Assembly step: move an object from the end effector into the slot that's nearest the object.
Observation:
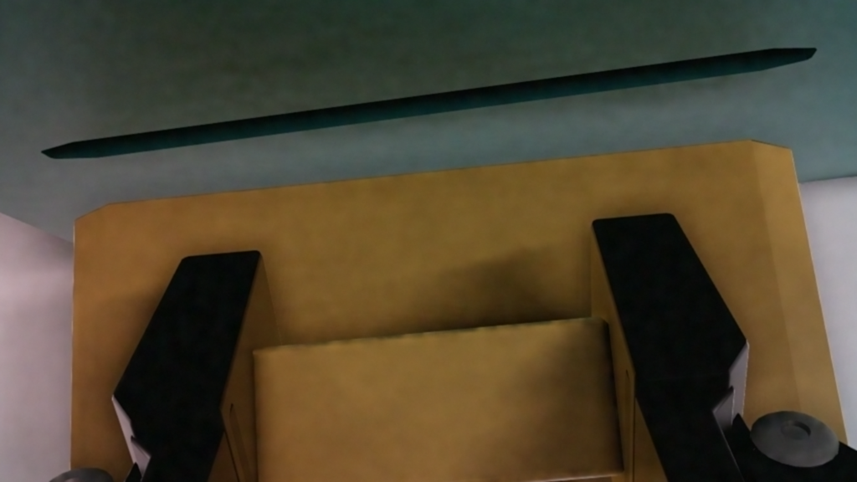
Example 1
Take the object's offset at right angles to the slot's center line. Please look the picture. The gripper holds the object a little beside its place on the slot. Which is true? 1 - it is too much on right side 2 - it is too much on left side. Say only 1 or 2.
1

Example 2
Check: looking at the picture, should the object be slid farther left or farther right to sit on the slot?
Farther left

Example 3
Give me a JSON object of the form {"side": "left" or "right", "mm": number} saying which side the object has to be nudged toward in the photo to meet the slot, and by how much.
{"side": "left", "mm": 0.7}

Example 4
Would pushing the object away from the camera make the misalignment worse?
Yes

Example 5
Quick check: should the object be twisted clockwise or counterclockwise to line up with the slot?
counterclockwise

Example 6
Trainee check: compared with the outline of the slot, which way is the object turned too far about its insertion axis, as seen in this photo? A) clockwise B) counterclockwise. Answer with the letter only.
A
